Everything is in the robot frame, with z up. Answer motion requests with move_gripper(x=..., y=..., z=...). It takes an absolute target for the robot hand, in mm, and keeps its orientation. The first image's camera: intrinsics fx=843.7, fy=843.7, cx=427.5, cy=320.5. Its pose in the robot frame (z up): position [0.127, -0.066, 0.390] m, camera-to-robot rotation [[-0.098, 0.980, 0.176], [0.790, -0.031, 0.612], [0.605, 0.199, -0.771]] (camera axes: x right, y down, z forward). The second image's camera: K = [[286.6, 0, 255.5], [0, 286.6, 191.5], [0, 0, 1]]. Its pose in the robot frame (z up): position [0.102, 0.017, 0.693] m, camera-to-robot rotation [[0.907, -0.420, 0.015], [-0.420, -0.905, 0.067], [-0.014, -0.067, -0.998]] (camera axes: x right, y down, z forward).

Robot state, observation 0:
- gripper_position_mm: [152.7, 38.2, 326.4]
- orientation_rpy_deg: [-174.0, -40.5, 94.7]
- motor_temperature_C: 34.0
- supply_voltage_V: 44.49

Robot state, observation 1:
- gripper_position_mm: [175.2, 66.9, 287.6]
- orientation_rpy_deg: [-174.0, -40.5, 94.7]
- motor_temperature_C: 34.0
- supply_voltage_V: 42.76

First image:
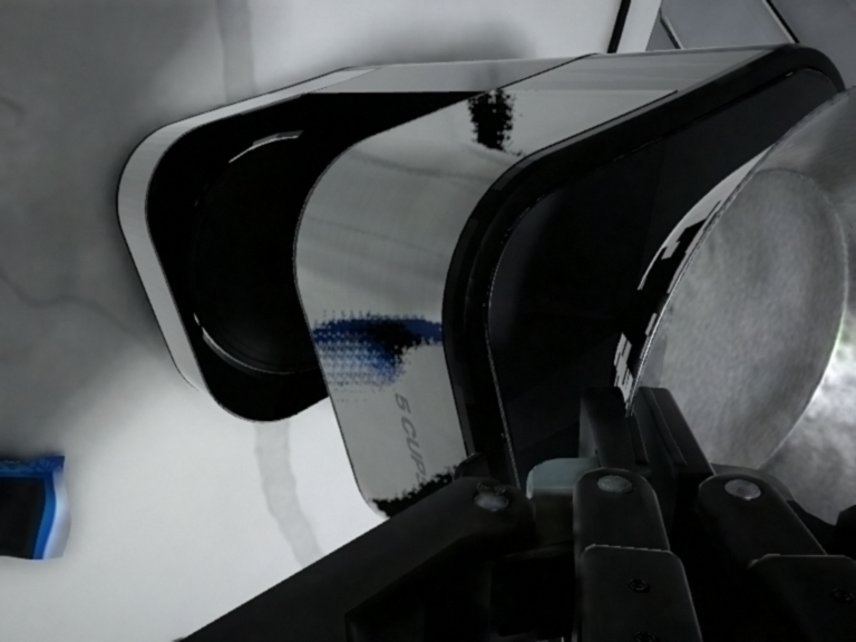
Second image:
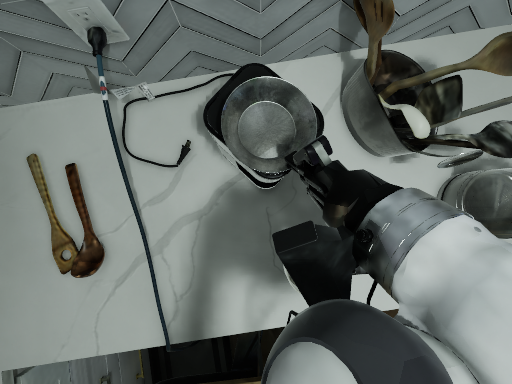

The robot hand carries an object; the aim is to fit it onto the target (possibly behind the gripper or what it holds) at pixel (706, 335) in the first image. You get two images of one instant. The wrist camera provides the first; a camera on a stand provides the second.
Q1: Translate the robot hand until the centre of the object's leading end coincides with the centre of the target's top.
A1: move_gripper(x=178.9, y=87.6, z=266.8)

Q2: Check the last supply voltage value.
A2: 42.76 V
